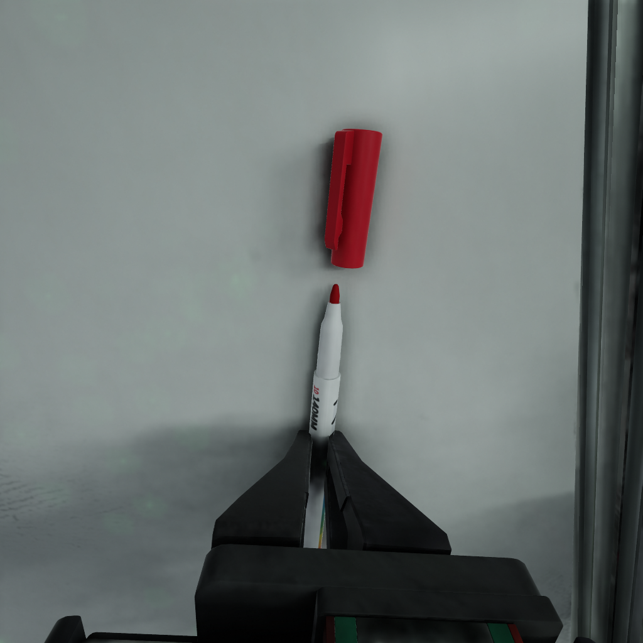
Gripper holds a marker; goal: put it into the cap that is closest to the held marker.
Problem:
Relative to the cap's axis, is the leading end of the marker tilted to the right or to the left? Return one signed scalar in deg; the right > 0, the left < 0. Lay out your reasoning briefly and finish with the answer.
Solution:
Leading end at [336, 283]
50 mm back along its center line: [324, 406]
If it were straight, that would be at [323, 405]
The difference has a component of 0.5 px to the right
At about 2.54 px/mm, that's 0.5 / 2.54 = 0.2 mm
Its rear end leans asin(0.2 / 50) = 0° that way
Answer: 0
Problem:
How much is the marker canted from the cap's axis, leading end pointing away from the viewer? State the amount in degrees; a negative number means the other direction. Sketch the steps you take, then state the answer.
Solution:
Leading end at [336, 283]
50 mm back along its center line: [324, 406]
If it were straight, that would be at [323, 405]
The difference has a component of 1.4 px toward the viewer
At about 1.5 px/mm, that's 1.4 / 1.5 = 0.9 mm
Its rear end leans asin(0.9 / 50) = 1° that way, so its leading end points away from the viewer
Answer: 1
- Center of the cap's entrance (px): [347, 264]
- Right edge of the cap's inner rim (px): [361, 265]
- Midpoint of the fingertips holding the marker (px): [319, 445]
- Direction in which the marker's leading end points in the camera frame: [0.08, -0.93, -0.37]
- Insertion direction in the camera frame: [0.08, -0.92, -0.39]
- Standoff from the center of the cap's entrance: 7.6 mm
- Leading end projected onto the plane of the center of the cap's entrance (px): [338, 262]
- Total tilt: 1°
